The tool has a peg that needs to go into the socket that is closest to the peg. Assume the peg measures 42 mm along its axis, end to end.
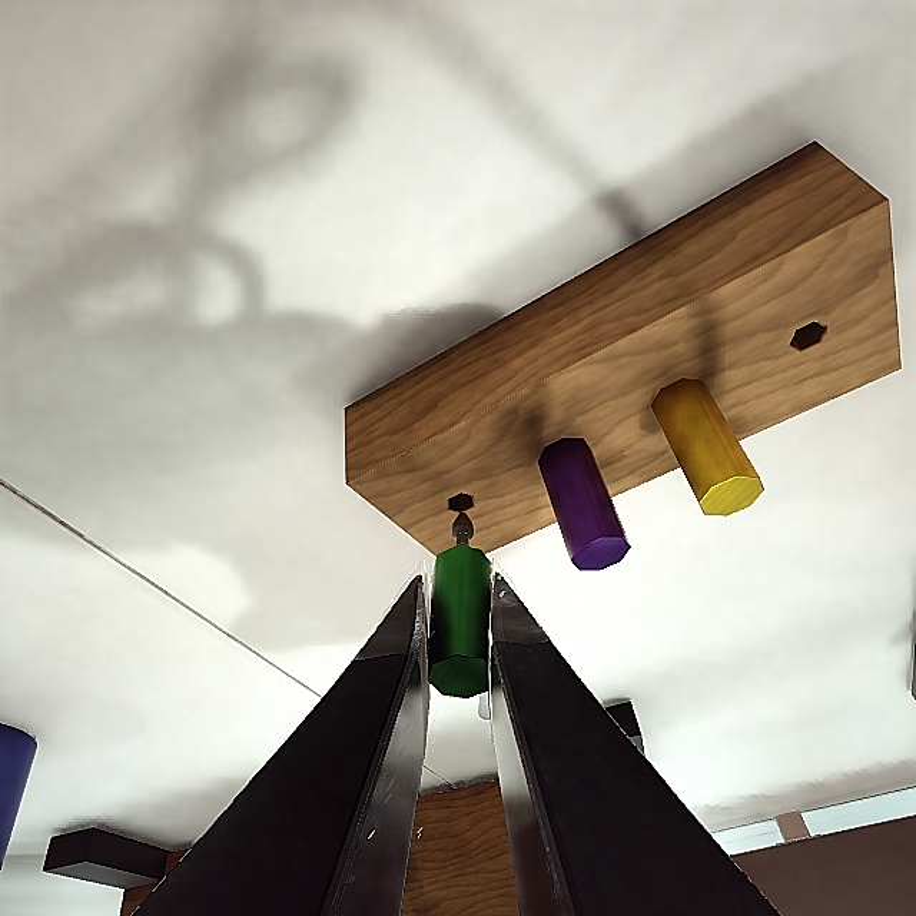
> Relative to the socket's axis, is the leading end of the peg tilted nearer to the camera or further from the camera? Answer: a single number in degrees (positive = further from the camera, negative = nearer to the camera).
14

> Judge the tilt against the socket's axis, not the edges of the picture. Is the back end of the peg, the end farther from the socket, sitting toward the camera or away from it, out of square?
Toward the camera

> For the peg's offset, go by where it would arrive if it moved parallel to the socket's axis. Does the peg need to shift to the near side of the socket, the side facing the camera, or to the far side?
far

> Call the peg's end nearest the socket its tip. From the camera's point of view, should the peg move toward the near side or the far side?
Toward the far side.

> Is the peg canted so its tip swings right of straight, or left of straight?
Right

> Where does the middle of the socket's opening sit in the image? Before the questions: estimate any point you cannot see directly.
(461, 503)

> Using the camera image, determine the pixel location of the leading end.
(462, 514)

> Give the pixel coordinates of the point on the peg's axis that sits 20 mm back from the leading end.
(462, 581)

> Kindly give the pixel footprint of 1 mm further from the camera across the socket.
2.7

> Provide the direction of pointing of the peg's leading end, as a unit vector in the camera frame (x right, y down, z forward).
[0.01, -0.56, 0.83]

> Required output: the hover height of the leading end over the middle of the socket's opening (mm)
6.1 mm

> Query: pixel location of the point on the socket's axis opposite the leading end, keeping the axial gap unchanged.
(464, 525)

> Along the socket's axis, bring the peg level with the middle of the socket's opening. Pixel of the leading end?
(459, 493)

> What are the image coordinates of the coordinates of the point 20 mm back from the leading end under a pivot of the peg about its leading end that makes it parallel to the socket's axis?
(476, 595)
